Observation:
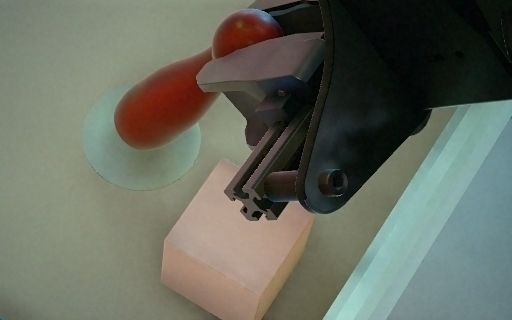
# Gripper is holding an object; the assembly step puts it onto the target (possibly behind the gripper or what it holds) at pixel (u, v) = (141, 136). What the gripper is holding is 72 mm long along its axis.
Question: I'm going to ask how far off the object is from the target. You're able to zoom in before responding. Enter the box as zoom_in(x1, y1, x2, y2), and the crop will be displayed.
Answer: zoom_in(60, 0, 280, 220)
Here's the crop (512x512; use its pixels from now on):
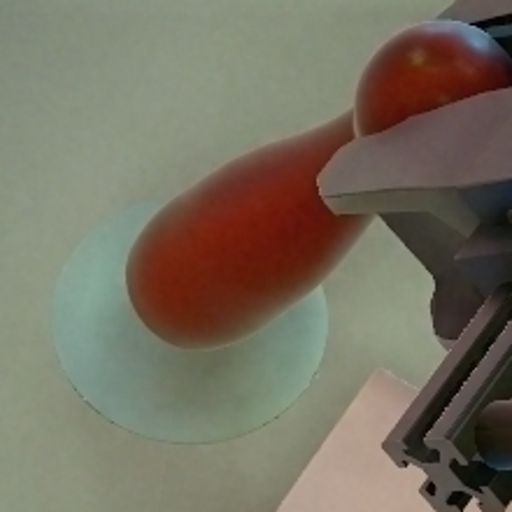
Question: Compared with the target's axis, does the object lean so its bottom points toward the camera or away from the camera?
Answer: away
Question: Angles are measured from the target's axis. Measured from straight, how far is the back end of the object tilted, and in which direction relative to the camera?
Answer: 6°, toward the camera
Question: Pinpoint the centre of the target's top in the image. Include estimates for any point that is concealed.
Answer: (190, 316)
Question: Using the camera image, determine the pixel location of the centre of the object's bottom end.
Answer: (186, 286)
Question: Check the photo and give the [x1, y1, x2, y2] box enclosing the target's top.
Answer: [51, 195, 328, 442]
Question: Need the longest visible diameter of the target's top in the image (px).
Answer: 277 px
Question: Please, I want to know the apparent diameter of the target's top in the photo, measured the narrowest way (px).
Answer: 245 px
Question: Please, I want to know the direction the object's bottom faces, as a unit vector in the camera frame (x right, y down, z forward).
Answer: [-0.49, 0.29, 0.82]
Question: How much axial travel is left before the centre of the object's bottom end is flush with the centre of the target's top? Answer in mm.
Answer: 8 mm
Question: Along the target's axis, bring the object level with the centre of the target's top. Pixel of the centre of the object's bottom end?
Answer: (185, 316)
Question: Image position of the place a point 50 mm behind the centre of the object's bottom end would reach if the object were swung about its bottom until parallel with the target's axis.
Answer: (197, 73)
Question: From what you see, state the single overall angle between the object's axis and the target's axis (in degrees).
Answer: 25 degrees
